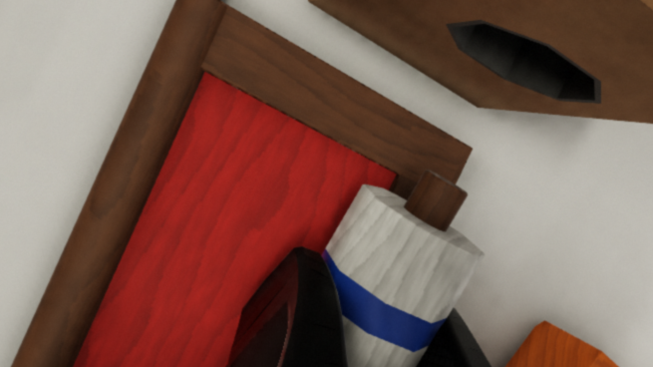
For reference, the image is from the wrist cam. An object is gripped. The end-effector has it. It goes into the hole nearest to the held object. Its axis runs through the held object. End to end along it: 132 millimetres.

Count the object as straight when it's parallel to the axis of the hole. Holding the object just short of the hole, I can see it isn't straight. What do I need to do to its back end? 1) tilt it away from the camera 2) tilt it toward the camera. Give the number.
2
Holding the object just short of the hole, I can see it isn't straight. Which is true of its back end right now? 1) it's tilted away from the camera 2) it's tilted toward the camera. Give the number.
1
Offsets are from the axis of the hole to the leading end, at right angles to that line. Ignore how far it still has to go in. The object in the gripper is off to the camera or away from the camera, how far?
Away from the camera, 3.5 mm.
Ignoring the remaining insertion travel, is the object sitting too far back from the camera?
Yes.
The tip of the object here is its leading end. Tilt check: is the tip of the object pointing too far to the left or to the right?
right
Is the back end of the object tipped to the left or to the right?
left
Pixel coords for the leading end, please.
[447, 181]
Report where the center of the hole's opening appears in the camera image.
[523, 64]
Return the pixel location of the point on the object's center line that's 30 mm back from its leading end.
[364, 319]
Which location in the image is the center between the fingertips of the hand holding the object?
[354, 311]
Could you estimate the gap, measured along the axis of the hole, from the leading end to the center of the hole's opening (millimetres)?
24.5 mm
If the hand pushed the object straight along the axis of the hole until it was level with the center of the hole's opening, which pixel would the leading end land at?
[506, 61]
